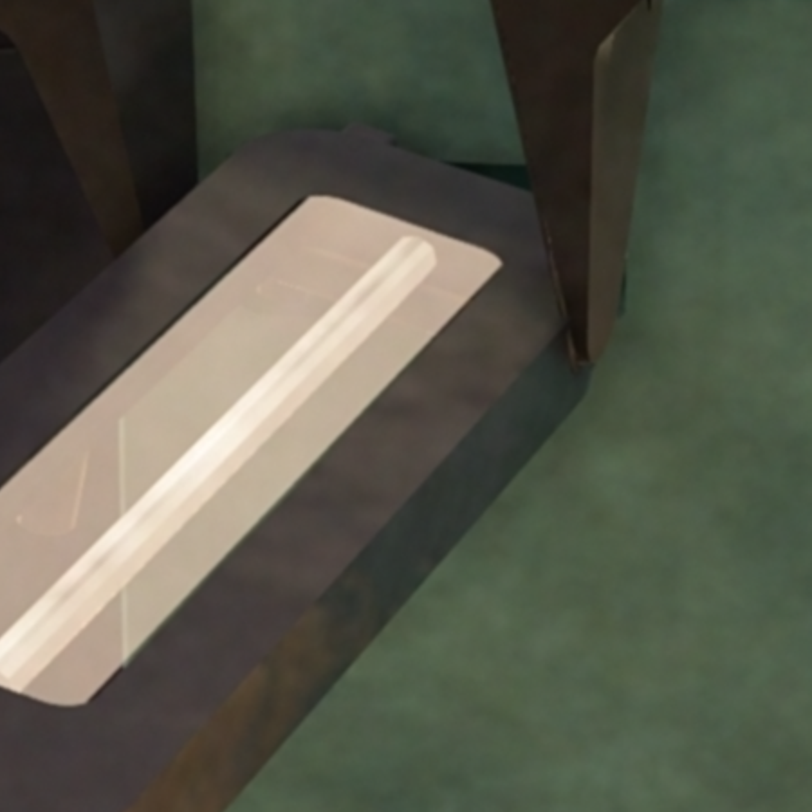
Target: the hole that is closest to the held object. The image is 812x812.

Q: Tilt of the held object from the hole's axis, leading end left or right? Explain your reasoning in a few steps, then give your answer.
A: Leading end at (479, 210)
50 mm back along its center line: (252, 441)
If it were straight, that would be at (409, 456)
The difference has a component of 155.4 px left
At about 13.6 px/mm, that's 155.4 / 13.6 = 11.4 mm
Its back end leans asin(11.4 / 50) = 13° that way, so its leading end points right
So: right
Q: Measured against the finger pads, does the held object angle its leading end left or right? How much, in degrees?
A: 0 degrees
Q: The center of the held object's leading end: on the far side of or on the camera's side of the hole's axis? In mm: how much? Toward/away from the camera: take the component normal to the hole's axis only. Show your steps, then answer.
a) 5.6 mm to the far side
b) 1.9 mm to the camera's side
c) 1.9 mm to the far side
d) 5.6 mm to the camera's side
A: Leading end at (479, 210), hole at (425, 241)
Gap along the axis ≈ 3.9 mm
Pushed straight in, it lands at (484, 192)
Its miss has a component of 63.7 px towards the camera
Scale that way ≈ 11.34 px/mm
Offset = 63.7 / 11.34 = 5.6 mm
So: d
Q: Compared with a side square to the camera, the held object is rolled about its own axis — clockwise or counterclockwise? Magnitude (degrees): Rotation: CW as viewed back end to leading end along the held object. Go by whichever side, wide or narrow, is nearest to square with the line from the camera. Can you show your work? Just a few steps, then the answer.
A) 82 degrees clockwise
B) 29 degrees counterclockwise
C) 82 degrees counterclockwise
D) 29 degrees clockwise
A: Across its leading end, its midline runs from (342, 163) to (619, 256)
Square to the camera, that would run from (372, 104) to (586, 315)
So it's rolled about 29° counterclockwise
So: B
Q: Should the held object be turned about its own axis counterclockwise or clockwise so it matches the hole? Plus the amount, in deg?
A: counterclockwise, 11 degrees
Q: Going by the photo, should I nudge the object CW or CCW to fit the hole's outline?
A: Nudge it 11° CCW.
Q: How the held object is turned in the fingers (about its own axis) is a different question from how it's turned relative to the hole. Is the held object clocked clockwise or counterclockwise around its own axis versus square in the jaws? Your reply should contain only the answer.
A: clockwise
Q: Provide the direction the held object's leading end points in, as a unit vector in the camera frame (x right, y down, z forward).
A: [0.32, -0.37, 0.87]
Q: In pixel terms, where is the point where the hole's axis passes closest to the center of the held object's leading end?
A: (420, 259)
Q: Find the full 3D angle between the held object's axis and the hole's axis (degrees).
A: 14 degrees
